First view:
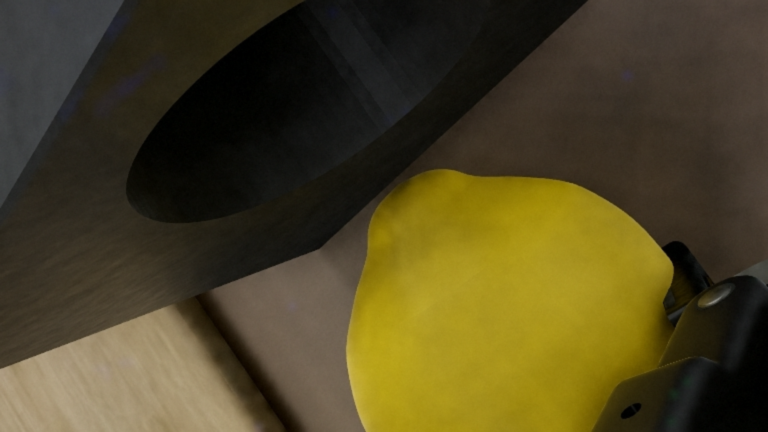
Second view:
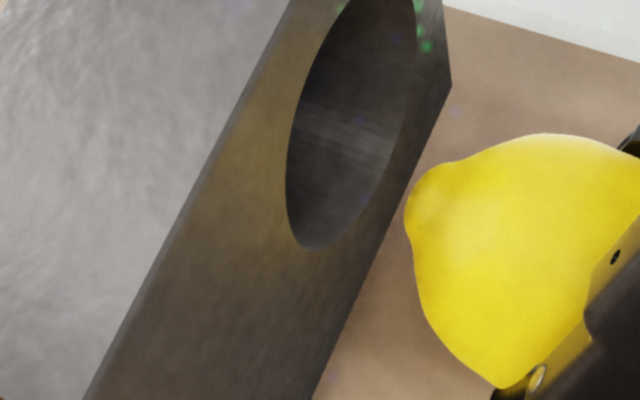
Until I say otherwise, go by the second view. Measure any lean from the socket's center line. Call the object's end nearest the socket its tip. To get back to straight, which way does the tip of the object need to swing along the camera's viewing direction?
Away from the camera
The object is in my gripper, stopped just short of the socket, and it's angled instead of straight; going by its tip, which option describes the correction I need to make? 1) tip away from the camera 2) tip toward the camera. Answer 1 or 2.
1
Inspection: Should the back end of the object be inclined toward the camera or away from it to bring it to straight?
The back end should be inclined 8.9° toward the camera.
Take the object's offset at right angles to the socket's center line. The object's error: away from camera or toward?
Away from the camera.
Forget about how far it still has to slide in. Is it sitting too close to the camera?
No
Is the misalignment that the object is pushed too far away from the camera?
Yes
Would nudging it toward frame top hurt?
No
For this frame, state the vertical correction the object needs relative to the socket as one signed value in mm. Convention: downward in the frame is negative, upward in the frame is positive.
+11 mm
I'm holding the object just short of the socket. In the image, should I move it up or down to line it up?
up
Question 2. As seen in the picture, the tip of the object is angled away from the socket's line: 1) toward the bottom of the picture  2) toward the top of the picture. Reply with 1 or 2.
2
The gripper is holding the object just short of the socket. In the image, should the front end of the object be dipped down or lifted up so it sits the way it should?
down
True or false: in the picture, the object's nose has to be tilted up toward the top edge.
False
